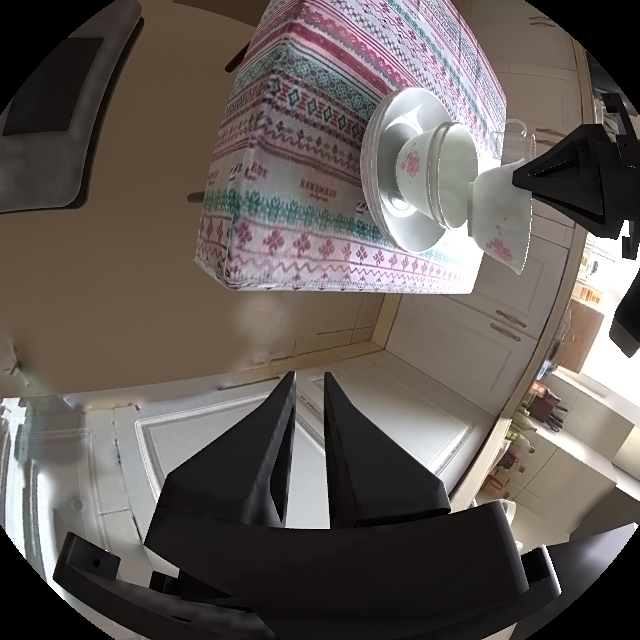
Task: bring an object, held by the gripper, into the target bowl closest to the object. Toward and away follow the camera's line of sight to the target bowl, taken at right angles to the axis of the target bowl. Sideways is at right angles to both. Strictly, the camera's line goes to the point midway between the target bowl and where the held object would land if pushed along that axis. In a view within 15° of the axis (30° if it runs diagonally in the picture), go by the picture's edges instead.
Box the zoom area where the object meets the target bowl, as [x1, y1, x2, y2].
[340, 30, 600, 290]
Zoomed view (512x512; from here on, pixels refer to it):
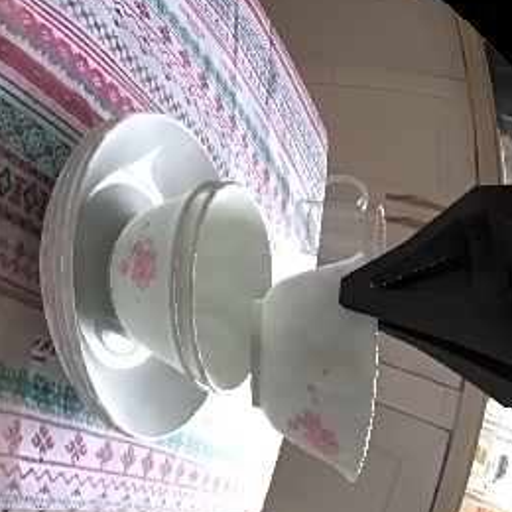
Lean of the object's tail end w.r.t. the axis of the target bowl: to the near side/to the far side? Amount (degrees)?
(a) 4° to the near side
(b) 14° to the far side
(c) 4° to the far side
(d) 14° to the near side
b
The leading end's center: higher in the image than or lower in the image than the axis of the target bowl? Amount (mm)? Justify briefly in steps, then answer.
Leading end at (256, 353), target bowl at (239, 290)
Gap along the axis ≈ 11.3 mm
Pushed straight in, it lands at (235, 349)
Its miss has a component of 58.5 px toward the bottom of the picture
Scale that way ≈ 1.97 px/mm
Offset = 58.5 / 1.97 = 29.7 mm
Answer: Lower, 29.7 mm
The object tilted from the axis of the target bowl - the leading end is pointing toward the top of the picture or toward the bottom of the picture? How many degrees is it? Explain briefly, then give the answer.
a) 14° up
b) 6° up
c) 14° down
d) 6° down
Leading end at (256, 353)
50 mm back along its center line: (354, 366)
If it were straight, that would be at (352, 378)
The difference has a component of 11.1 px toward the top of the picture
At about 2.12 px/mm, that's 11.1 / 2.12 = 5.2 mm
Its tail end leans asin(5.2 / 50) = 6° that way, so its leading end points toward the bottom of the picture
Answer: d
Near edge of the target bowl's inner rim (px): (193, 277)
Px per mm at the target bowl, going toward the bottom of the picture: 2.0
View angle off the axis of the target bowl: 68°
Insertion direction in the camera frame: [-0.63, -0.39, 0.68]
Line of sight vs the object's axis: 84°
